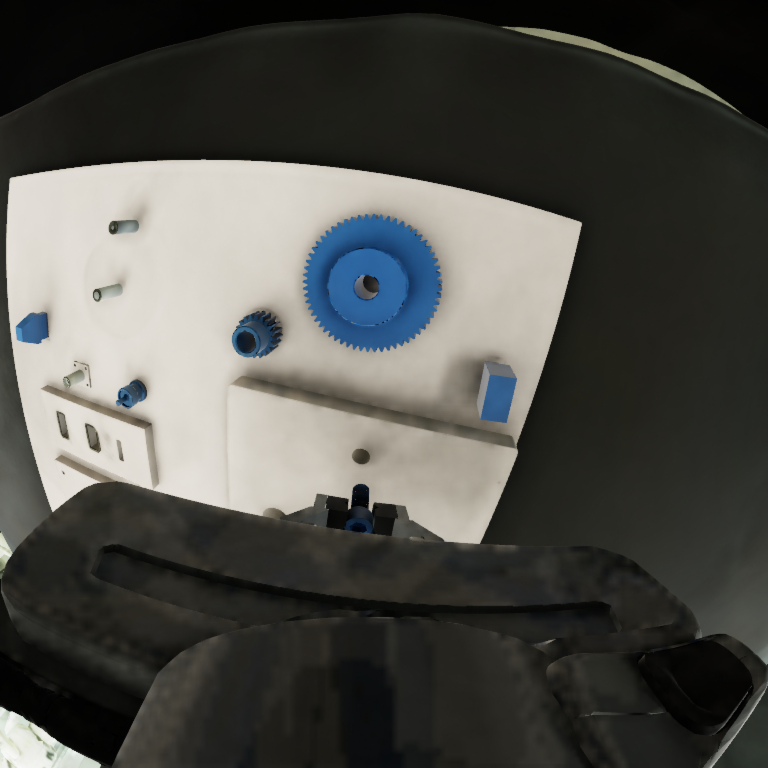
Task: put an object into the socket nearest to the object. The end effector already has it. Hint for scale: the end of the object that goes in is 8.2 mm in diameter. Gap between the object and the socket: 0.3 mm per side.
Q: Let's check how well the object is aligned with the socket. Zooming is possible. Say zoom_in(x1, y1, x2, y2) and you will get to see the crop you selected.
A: zoom_in(280, 410, 420, 550)
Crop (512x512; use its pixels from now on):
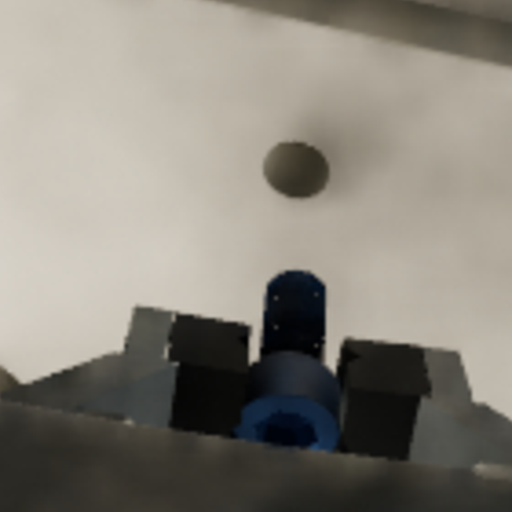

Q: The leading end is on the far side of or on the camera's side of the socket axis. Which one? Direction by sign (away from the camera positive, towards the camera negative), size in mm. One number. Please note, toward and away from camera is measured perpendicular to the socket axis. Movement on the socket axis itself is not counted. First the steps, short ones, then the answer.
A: Leading end at (295, 291), socket at (295, 170)
Gap along the axis ≈ 12.9 mm
Pushed straight in, it lands at (312, 238)
Its miss has a component of 59.4 px away from the camera
Scale that way ≈ 5.88 px/mm
Offset = 59.4 / 5.88 = 10.1 mm
So: 10.1

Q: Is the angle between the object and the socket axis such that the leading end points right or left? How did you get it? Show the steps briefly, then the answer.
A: Leading end at (295, 291)
20 mm back along its center line: (288, 388)
If it were straight, that would be at (267, 385)
The difference has a component of 21.0 px right
At about 8.18 px/mm, that's 21.0 / 8.18 = 2.6 mm
Its tail end leans asin(2.6 / 20) = 7° that way, so its leading end points left
So: Left

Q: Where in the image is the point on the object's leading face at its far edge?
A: (288, 314)

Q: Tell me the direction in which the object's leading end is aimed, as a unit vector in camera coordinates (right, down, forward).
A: [0.00, -0.37, 0.93]
